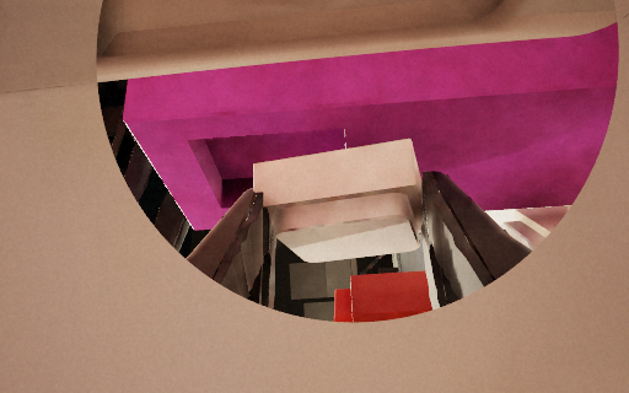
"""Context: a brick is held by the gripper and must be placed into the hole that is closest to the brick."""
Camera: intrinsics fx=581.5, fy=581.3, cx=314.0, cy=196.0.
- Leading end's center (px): [346, 179]
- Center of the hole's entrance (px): [275, 173]
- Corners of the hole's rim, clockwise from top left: [186, 140], [345, 128], [348, 199], [221, 208]
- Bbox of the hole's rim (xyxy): [186, 128, 348, 208]
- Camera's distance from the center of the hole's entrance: 13.6 cm
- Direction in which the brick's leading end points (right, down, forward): [-0.05, -0.93, 0.35]
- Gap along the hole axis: 0.0059 m
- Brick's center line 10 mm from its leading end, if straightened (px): [349, 221]
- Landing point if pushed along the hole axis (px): [344, 156]
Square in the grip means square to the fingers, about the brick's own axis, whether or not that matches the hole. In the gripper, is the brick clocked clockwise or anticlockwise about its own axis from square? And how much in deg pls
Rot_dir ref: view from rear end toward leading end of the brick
9° anticlockwise
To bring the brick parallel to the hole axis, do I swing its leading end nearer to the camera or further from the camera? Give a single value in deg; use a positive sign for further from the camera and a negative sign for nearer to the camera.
+6
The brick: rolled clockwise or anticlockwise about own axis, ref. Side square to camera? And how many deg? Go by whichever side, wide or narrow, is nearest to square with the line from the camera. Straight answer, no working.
10° anticlockwise
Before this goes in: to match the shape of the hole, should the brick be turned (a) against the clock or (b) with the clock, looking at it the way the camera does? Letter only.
b
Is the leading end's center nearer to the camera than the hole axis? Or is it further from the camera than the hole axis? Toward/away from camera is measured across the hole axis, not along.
Nearer
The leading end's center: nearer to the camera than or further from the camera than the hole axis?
Nearer
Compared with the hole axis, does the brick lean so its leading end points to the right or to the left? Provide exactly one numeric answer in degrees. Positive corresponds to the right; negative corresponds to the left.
-1
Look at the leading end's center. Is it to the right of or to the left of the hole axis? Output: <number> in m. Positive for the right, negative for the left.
+0.0158
